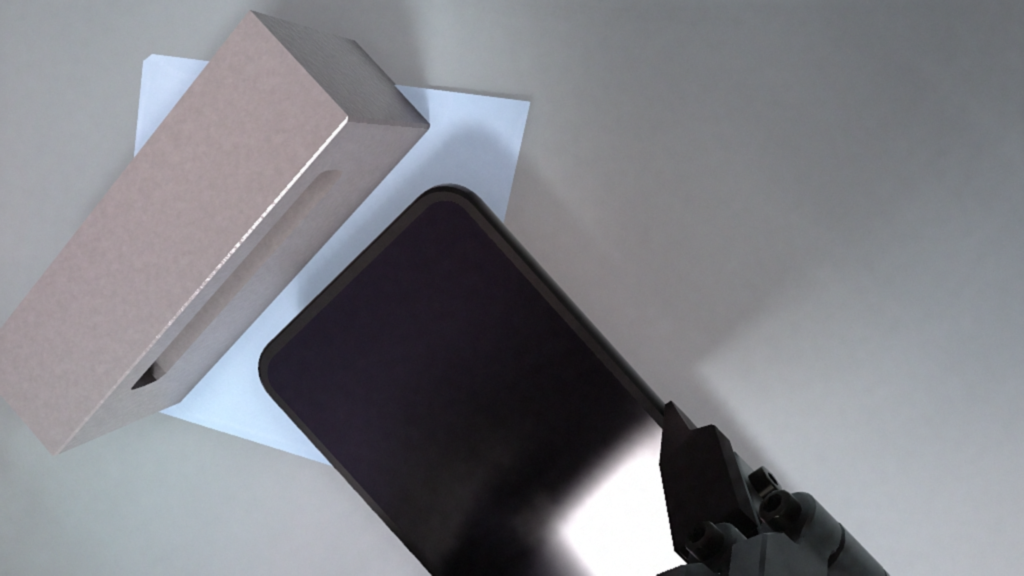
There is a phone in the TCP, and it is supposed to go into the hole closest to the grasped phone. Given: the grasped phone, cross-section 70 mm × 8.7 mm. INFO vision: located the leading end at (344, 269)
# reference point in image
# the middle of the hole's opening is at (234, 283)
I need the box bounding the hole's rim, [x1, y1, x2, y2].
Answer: [127, 169, 347, 392]
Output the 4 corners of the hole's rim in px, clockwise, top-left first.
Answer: (322, 170), (347, 169), (160, 380), (127, 392)
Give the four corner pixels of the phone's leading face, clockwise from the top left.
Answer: (250, 357), (431, 180), (441, 178), (266, 349)
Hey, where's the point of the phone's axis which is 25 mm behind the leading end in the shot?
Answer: (417, 350)
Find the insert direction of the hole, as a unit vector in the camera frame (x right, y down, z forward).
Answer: [-0.68, -0.73, 0.08]
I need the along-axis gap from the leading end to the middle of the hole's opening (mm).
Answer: 13.8
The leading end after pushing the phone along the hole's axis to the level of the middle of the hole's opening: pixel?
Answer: (304, 226)
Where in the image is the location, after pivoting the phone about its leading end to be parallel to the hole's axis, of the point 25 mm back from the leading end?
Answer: (417, 350)
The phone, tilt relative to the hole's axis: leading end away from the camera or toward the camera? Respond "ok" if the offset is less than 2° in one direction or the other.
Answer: toward
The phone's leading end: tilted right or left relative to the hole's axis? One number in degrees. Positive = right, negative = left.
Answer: 0
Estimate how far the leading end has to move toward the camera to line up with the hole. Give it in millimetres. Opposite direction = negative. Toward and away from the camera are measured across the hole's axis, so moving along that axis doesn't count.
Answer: 0.6
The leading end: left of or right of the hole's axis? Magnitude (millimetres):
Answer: 20.4 mm right
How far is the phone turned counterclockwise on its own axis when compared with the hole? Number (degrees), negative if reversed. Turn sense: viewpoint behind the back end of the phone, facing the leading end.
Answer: -1
